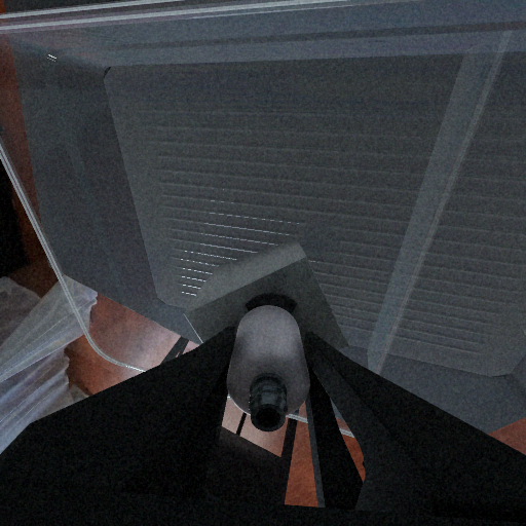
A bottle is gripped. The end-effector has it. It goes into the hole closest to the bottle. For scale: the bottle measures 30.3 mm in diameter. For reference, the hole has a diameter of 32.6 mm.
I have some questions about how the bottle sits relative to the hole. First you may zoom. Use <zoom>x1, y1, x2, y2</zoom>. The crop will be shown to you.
<zoom>160, 270, 390, 500</zoom>
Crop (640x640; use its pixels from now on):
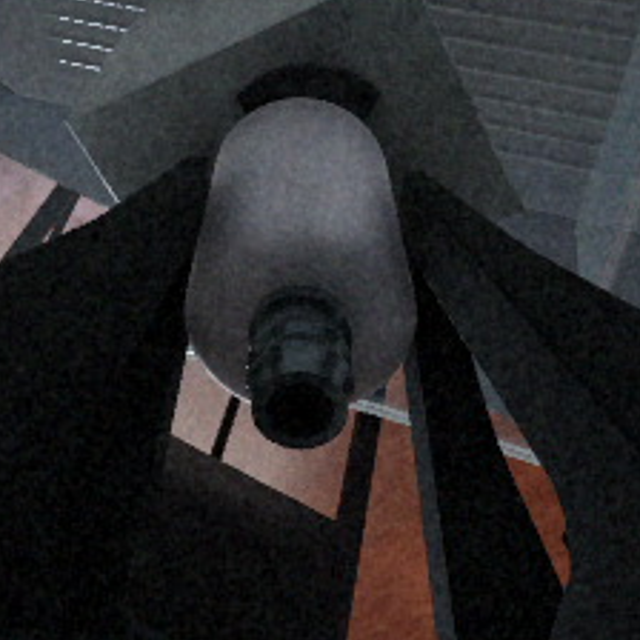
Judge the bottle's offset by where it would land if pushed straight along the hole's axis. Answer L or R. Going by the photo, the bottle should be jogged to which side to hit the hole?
R
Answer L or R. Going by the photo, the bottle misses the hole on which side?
L
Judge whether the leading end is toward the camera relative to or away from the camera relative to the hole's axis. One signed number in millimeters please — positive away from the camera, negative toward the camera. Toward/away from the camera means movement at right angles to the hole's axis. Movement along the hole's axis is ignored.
4.3
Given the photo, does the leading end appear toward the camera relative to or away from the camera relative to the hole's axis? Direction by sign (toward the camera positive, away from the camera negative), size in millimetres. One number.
-4.3
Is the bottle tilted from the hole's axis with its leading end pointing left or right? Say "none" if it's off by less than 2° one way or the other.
none
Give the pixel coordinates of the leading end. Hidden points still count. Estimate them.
[300, 172]
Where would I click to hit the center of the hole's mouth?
[310, 147]
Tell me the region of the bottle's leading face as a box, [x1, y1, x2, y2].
[216, 95, 384, 244]
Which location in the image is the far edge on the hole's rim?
[312, 226]
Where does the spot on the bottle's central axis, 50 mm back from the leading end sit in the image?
[299, 407]
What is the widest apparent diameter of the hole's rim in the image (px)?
182 px
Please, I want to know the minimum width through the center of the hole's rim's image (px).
162 px
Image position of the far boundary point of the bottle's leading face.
[302, 245]
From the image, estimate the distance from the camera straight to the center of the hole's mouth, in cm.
13.1 cm
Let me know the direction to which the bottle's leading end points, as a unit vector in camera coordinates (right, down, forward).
[0.02, -0.26, 0.96]
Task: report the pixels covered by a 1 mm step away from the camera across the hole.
5.0
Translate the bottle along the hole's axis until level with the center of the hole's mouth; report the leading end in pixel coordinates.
[300, 168]
